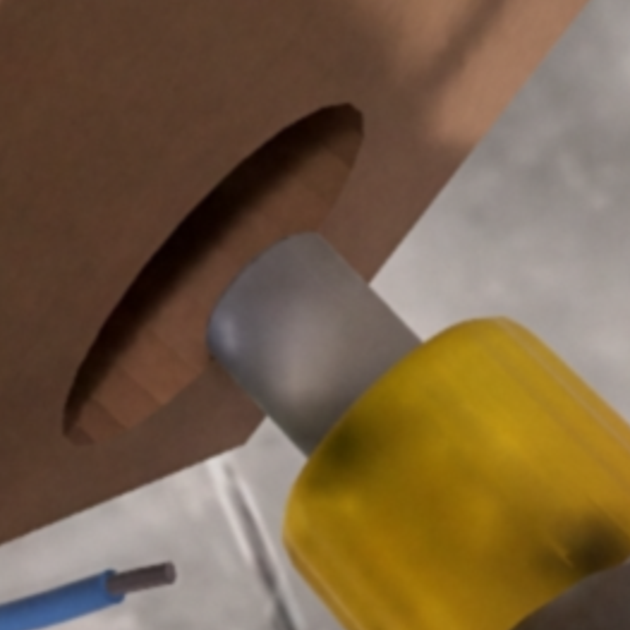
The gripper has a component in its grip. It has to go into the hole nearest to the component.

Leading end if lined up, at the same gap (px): [234, 297]
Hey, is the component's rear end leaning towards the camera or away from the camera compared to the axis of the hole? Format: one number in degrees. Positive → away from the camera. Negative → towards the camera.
-8
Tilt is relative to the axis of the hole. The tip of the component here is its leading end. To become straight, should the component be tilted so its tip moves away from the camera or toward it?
It should be tilted so its tip moves toward the camera.
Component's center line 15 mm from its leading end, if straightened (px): [437, 443]
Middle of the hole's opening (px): [216, 282]
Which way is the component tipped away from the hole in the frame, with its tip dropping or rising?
rising
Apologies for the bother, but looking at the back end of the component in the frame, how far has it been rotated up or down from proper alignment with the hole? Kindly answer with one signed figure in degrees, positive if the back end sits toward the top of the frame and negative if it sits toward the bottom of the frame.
-5°
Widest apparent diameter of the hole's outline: 439 px
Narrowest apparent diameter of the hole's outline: 117 px
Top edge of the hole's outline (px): [362, 112]
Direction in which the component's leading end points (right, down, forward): [-0.65, -0.72, 0.25]
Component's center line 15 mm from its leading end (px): [417, 455]
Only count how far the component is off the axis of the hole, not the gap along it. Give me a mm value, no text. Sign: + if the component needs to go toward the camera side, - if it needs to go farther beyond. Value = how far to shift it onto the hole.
3.0
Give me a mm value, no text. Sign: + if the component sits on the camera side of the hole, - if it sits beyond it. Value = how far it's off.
-3.0
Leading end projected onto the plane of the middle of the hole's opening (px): [241, 272]
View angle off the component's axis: 68°
